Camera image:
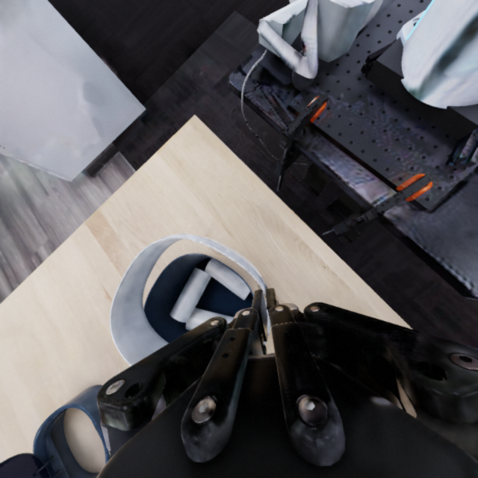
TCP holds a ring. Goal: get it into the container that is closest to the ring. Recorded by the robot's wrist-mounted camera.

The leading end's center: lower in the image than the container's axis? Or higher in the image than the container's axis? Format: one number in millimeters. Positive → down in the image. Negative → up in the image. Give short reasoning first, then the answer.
Leading end at [201, 300], container at [197, 312]
Gap along the axis ≈ 24.4 mm
Pushed straight in, it lands at [209, 295]
Its miss has a component of 18.2 px up in the image
Scale that way ≈ 0.87 px/mm
Offset = 18.2 / 0.87 = 20.9 mm
Final answer: -20.9
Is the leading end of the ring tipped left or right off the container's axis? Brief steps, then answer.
Leading end at [201, 300]
30 mm back along its center line: [190, 314]
If it were straight, that would be at [189, 308]
The difference has a component of 1.6 px right
At about 1.07 px/mm, that's 1.6 / 1.07 = 1.5 mm
Its tail end leans asin(1.5 / 30) = 3° that way, so its leading end points left
Final answer: Left
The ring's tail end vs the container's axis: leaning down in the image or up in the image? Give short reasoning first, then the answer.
Leading end at [201, 300]
30 mm back along its center line: [190, 314]
If it were straight, that would be at [189, 308]
The difference has a component of 6.1 px down in the image
At about 1.18 px/mm, that's 6.1 / 1.18 = 5.2 mm
Its tail end leans asin(5.2 / 30) = 10° that way, so its leading end points up in the image
Final answer: Down
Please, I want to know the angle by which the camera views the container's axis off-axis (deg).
28 degrees
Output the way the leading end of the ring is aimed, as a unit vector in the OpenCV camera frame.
[0.11, -0.06, 0.99]
